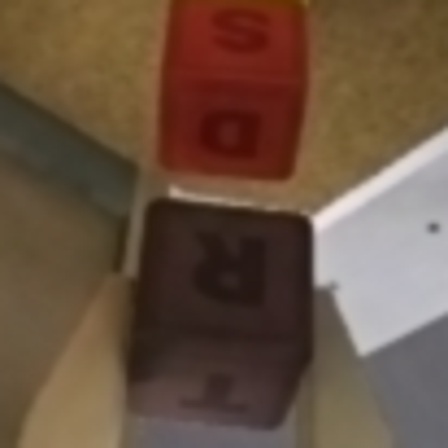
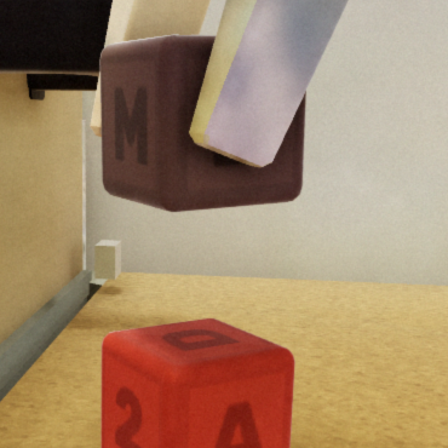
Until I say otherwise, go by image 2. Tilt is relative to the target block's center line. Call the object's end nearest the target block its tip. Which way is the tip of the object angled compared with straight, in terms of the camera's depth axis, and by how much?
Away from the camera, 2°
